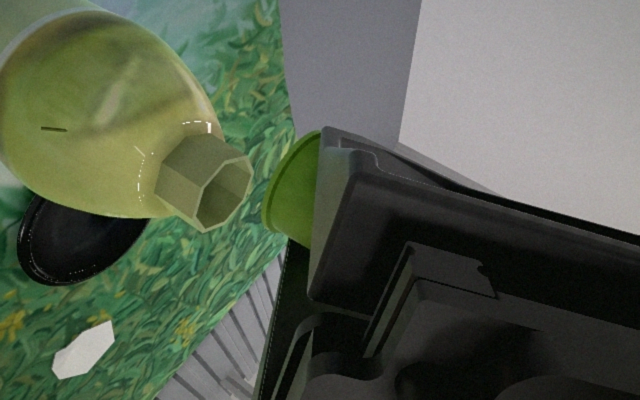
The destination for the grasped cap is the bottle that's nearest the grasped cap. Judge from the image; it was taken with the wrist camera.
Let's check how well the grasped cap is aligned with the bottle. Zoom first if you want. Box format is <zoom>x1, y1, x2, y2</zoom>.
<zoom>100, 10, 380, 290</zoom>
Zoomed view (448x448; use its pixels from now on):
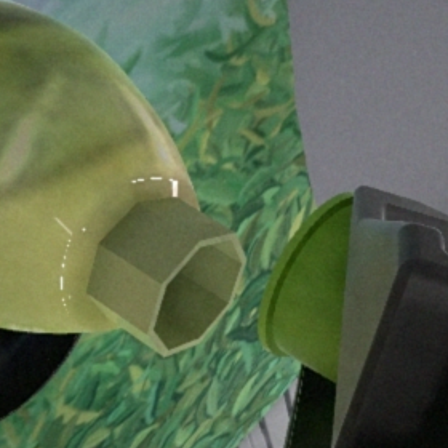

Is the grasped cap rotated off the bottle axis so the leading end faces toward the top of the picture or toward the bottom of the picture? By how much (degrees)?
down, 1°

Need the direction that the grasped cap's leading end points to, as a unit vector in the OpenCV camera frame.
[-0.81, -0.47, 0.34]

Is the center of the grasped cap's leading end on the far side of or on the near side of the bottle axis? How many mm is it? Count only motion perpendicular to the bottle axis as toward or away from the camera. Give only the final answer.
far side, 0.7 mm

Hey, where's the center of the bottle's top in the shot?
(199, 295)

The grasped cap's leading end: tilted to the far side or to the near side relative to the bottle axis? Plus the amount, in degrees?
far side, 1°

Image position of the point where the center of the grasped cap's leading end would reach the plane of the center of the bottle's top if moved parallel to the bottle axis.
(242, 230)

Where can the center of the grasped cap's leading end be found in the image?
(315, 274)

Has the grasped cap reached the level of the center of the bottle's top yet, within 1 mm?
no
